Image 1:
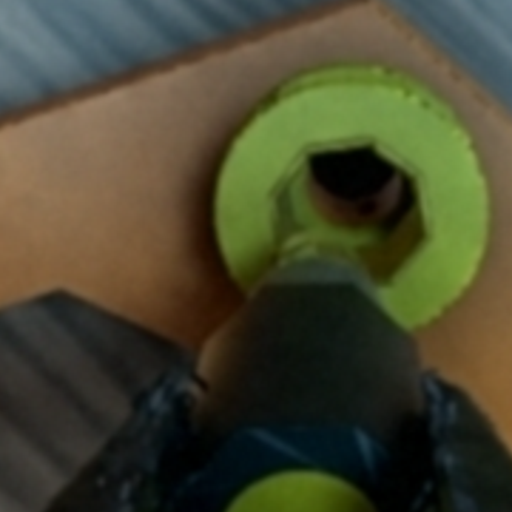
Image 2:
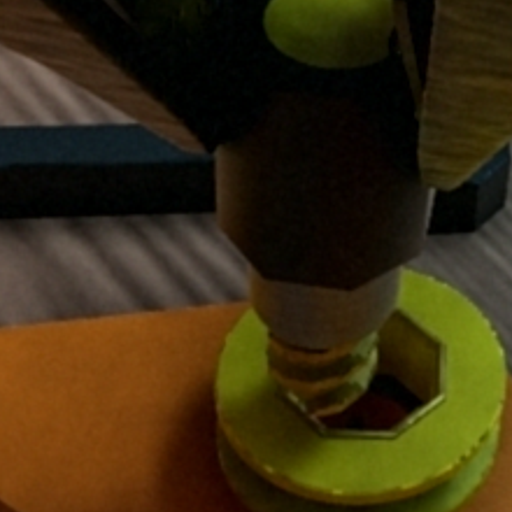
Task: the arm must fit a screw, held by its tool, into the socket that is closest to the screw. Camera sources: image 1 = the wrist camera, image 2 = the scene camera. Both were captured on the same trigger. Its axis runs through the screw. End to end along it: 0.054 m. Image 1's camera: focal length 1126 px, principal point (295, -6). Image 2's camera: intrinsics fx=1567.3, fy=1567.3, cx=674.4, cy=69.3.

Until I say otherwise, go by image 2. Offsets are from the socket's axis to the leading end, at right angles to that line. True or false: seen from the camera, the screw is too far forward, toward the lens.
True
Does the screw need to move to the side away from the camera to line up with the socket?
Yes
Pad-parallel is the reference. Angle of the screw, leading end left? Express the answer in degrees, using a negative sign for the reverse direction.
0.0
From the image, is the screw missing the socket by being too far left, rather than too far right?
Yes
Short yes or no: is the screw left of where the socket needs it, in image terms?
Yes
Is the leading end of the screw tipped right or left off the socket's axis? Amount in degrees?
0.8° left
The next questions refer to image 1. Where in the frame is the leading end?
(318, 270)
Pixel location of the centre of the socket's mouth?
(350, 216)
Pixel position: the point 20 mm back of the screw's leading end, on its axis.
(314, 345)
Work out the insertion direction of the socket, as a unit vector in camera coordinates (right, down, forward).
[0.06, -0.15, 0.99]
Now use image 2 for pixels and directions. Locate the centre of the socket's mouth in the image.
(363, 368)
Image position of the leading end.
(321, 377)
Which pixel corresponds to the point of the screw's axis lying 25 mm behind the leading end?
(327, 230)
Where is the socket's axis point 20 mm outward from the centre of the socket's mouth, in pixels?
(368, 255)
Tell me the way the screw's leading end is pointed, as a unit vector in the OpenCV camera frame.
[-0.17, 0.74, 0.65]
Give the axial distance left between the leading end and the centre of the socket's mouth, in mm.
4.1
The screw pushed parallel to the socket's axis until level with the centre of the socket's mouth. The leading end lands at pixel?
(320, 399)
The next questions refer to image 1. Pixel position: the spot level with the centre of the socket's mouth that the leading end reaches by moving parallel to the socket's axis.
(319, 257)
